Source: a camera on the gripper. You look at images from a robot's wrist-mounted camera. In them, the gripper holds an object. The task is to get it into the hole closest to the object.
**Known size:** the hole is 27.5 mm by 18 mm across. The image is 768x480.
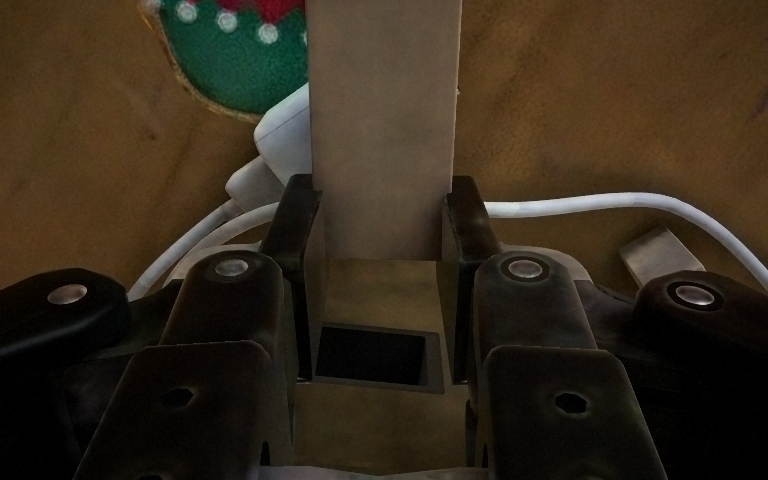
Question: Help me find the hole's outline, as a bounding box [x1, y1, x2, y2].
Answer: [292, 324, 428, 386]
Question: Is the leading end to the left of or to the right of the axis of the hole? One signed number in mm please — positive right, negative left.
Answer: 1.7
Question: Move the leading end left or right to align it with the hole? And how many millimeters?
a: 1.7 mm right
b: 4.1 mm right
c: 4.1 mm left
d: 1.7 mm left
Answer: d
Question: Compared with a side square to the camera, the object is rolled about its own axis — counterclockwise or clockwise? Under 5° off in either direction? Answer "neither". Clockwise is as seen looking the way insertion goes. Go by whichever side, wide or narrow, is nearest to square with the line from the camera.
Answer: neither
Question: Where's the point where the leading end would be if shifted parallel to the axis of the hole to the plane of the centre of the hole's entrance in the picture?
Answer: (370, 361)
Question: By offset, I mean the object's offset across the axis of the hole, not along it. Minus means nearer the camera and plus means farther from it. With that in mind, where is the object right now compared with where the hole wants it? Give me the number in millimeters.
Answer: -2.4 mm
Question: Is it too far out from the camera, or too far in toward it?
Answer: Too far in toward the camera, 2.4 mm.
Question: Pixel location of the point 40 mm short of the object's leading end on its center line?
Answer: (385, 25)
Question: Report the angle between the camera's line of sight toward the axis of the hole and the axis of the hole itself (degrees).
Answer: 54°
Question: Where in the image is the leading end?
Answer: (383, 243)
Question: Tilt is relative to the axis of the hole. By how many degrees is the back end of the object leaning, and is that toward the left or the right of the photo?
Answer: 5°, toward the left.
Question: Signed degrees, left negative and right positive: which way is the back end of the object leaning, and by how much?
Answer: -5°
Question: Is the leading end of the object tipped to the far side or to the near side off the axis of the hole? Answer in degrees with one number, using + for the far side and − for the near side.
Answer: 0
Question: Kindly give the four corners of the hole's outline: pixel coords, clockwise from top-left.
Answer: (305, 324), (425, 336), (428, 386), (292, 373)
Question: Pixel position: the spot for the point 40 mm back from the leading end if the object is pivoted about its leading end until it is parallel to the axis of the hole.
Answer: (406, 26)
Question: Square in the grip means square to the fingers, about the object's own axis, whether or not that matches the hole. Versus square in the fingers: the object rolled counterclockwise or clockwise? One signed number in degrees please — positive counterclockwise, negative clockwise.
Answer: -3
